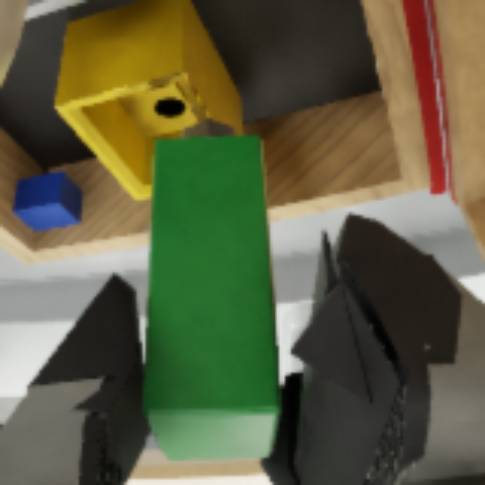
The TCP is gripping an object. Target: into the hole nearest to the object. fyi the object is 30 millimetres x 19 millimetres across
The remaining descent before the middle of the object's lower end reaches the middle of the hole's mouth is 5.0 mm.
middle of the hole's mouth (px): [156, 145]
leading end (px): [209, 153]
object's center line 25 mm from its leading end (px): [212, 265]
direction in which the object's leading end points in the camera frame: [0.01, -0.72, 0.69]
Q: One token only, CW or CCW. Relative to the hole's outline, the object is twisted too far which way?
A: CW
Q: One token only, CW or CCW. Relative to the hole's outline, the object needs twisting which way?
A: CCW
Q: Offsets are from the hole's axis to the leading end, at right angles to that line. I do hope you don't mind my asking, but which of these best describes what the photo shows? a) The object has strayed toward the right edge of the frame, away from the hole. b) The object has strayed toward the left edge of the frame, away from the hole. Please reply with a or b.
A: a
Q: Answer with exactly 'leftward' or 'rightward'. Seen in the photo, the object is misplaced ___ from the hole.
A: rightward
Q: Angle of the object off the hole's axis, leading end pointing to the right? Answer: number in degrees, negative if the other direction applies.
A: 1
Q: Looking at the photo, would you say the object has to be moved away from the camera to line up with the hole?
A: Yes
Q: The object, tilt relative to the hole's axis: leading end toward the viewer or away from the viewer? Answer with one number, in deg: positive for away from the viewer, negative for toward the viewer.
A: 4
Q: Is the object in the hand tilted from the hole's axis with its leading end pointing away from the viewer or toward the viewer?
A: away
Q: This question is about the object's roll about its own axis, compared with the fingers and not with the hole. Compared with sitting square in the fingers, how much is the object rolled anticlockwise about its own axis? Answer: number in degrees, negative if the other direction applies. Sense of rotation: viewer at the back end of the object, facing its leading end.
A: 2
